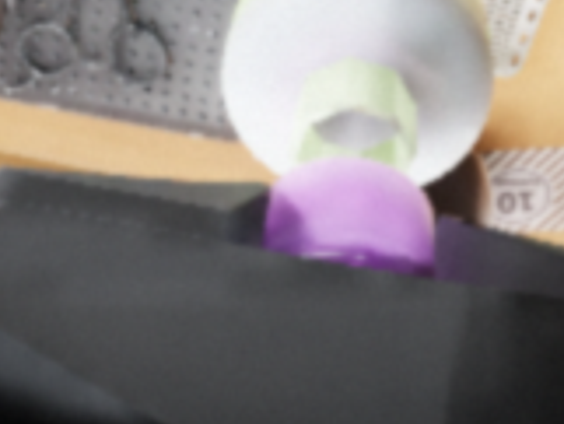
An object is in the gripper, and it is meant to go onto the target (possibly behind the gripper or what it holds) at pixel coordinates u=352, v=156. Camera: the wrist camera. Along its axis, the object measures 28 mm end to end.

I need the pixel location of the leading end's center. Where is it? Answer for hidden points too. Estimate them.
(346, 216)
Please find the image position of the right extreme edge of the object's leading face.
(433, 222)
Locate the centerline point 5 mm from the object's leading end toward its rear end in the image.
(345, 239)
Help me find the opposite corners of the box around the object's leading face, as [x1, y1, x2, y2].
[261, 152, 433, 272]
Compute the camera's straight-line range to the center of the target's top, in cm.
16.0 cm
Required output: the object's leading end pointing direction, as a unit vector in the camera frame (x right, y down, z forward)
[0.06, -0.68, 0.73]
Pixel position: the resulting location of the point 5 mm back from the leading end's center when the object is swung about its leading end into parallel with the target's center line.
(345, 237)
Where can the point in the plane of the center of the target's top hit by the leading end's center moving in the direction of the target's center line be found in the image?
(351, 158)
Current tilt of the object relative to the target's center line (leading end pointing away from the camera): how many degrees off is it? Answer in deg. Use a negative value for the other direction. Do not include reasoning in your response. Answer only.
-7
